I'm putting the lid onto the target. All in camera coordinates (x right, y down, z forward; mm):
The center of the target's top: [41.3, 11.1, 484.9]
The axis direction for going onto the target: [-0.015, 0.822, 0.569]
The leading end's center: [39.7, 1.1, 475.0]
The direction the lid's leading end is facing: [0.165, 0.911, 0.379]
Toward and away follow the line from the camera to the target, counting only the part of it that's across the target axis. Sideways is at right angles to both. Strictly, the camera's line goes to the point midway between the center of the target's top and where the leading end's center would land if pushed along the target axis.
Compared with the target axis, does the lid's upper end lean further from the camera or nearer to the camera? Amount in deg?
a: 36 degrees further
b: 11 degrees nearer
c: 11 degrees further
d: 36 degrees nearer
c
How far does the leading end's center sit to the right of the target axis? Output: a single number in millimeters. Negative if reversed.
-1.5
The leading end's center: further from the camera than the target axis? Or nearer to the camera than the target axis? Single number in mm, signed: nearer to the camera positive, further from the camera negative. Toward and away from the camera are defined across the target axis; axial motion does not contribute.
2.6
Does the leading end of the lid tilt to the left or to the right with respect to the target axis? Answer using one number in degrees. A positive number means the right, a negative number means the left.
12
